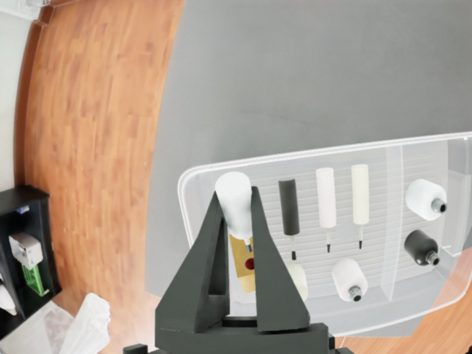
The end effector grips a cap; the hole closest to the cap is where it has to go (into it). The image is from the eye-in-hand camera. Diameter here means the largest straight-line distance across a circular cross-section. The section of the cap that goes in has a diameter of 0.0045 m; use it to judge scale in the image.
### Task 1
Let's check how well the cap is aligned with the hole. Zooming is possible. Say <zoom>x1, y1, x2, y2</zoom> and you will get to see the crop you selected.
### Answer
<zoom>200, 210, 300, 310</zoom>
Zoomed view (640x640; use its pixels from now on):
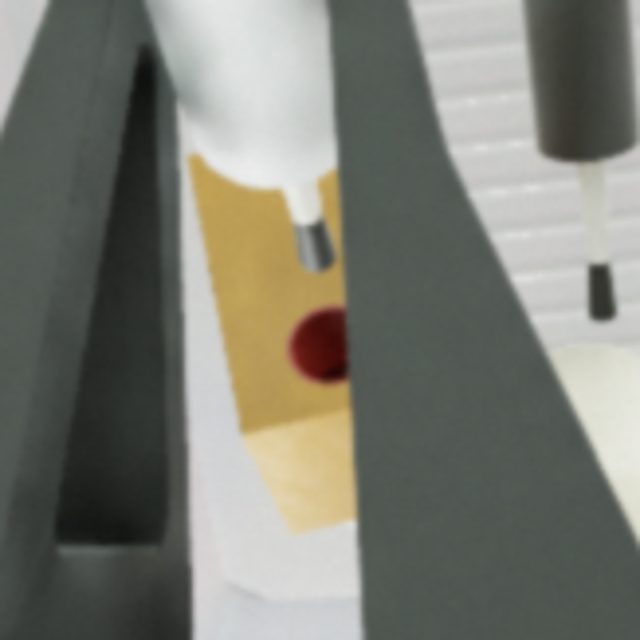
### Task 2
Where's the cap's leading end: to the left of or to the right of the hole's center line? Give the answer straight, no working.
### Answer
Right
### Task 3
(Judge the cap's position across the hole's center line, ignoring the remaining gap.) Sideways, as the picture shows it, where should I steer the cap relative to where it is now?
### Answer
Further left
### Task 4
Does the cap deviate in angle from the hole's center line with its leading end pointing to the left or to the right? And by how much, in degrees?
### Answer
Left, 1.4 degrees
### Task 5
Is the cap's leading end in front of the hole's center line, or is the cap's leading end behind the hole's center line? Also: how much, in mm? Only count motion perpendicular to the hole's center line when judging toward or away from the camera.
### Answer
Behind, 2 mm
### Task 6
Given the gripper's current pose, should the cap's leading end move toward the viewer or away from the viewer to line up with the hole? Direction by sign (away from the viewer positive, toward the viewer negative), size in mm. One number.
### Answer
-2
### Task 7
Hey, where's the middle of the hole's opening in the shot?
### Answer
(331, 344)
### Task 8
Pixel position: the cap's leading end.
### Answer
(317, 256)
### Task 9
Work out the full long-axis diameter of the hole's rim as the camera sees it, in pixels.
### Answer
82 px
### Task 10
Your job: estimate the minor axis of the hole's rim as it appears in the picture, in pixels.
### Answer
71 px
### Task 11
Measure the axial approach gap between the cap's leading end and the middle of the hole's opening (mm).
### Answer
17 mm
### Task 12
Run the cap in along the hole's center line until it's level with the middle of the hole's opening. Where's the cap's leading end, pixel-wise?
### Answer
(339, 324)
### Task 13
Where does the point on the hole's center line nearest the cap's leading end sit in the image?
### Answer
(309, 278)
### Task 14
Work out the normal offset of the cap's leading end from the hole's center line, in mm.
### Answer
3 mm
